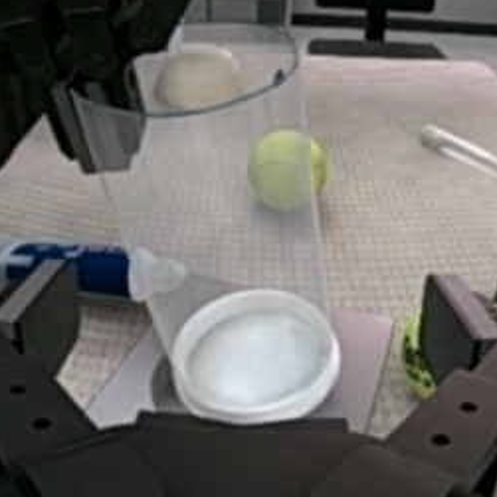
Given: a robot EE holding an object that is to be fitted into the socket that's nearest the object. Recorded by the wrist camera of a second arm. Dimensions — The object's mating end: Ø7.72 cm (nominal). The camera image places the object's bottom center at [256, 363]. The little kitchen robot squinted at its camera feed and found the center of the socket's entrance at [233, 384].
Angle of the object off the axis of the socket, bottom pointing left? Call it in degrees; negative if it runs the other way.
-10
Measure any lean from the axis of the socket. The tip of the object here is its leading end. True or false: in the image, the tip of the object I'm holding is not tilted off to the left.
True
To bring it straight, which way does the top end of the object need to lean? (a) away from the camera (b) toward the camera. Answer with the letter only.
a
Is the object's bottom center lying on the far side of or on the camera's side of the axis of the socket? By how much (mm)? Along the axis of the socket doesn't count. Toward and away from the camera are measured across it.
1.2 mm to the camera's side
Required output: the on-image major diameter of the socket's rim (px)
165
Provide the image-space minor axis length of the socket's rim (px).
118
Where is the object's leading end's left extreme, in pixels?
[174, 369]
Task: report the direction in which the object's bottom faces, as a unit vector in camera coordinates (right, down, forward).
[0.15, 0.87, 0.47]
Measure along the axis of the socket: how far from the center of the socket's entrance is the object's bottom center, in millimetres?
16.0 mm
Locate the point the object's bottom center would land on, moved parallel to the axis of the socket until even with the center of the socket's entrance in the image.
[255, 386]
